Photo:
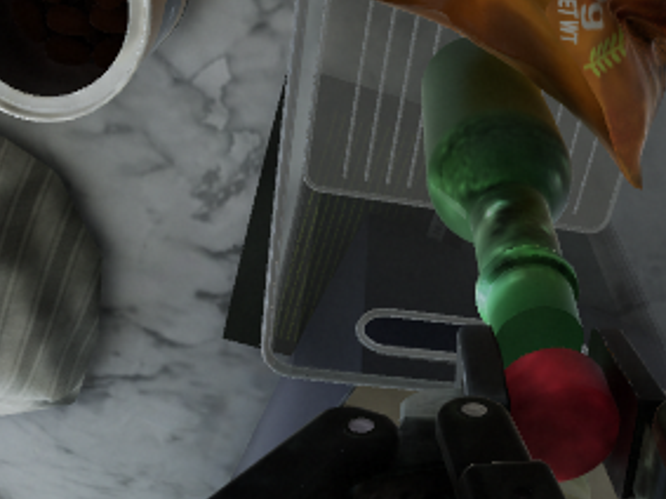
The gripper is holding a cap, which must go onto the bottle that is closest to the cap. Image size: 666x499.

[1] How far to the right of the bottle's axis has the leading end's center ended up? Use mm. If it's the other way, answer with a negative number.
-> -0.4

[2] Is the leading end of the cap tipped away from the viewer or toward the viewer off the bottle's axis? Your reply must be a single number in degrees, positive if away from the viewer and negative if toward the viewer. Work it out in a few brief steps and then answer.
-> If it were straight, the cap would be seen about 43° from end-on
It's seen about 37° from end-on
Its rear end leans 43 - 37 = 6° toward the viewer, so its leading end points away from the viewer
Final answer: 6

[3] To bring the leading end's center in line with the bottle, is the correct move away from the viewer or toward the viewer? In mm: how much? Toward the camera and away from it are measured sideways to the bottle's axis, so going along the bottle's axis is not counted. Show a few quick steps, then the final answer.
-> Leading end at (548, 396), bottle at (539, 344)
Gap along the axis ≈ 23.0 mm
Pushed straight on, it lands at (533, 328)
Its miss has a component of 16.0 px toward the viewer
Scale that way ≈ 3.42 px/mm
Offset = 16.0 / 3.42 = 4.7 mm
Final answer: 4.7 mm away
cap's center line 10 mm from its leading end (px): (557, 426)
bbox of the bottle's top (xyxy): [493, 306, 584, 378]
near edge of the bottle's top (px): (530, 307)
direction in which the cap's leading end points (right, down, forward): [-0.06, -0.46, 0.88]
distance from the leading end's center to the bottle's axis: 4.7 mm
